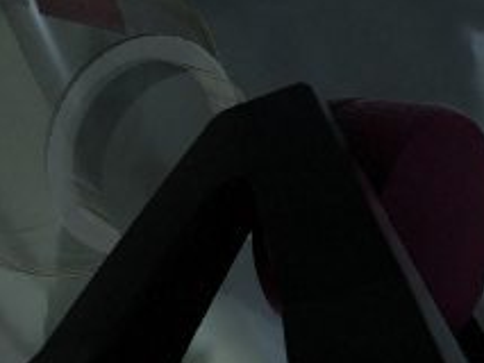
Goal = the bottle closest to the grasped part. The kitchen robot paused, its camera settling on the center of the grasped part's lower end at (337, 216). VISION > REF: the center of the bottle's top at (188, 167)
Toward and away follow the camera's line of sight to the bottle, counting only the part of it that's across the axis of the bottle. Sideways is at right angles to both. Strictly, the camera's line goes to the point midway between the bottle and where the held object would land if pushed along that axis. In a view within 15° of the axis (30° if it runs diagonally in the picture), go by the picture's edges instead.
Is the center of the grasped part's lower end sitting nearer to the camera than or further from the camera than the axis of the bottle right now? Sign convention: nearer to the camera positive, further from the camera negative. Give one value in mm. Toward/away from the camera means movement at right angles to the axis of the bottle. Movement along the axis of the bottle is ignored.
-13.1
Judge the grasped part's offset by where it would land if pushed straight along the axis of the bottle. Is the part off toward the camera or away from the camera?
away from the camera
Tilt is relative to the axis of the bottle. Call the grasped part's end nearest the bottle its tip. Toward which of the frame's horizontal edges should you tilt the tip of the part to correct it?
Toward the top edge
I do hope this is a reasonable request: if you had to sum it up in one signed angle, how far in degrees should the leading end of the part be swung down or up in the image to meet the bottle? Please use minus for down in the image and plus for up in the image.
+9°
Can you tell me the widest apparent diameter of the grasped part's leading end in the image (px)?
240 px
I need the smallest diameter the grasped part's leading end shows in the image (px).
152 px
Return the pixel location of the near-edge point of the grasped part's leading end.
(257, 180)
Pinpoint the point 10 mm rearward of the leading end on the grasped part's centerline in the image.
(401, 229)
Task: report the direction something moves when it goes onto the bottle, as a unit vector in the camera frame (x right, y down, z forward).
[-0.75, -0.24, 0.62]
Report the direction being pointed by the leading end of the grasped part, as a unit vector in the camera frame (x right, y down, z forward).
[-0.79, -0.08, 0.61]
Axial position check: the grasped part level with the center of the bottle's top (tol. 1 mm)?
No
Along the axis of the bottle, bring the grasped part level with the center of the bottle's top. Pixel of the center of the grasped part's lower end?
(259, 182)
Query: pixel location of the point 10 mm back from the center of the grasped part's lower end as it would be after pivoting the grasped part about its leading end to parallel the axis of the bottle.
(398, 242)
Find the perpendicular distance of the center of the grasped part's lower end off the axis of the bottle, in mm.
13.3 mm
